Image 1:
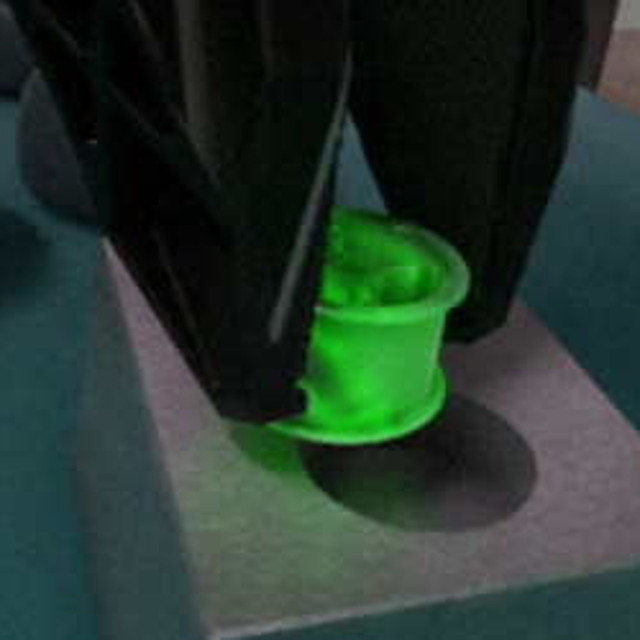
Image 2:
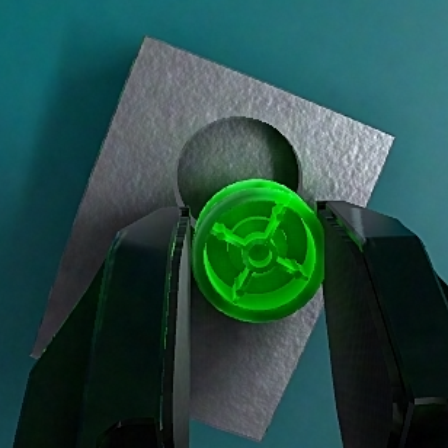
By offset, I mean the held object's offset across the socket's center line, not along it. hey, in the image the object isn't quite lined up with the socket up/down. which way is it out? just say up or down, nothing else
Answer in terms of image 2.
down
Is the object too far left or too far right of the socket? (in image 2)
right
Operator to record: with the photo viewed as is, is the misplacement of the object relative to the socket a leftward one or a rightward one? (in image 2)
Rightward
